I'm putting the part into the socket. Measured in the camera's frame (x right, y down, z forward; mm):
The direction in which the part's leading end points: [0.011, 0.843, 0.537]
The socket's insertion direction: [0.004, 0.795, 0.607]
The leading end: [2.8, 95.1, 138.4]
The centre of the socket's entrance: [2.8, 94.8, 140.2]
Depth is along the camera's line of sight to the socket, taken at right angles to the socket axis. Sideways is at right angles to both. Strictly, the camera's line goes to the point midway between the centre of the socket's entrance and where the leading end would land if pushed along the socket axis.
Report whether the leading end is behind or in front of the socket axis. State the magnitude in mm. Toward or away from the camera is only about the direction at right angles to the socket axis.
1.6 mm in front
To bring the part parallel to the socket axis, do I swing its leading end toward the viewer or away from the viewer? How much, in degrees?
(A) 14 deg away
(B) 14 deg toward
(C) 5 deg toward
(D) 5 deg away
D
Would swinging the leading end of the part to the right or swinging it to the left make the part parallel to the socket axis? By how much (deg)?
1 deg left
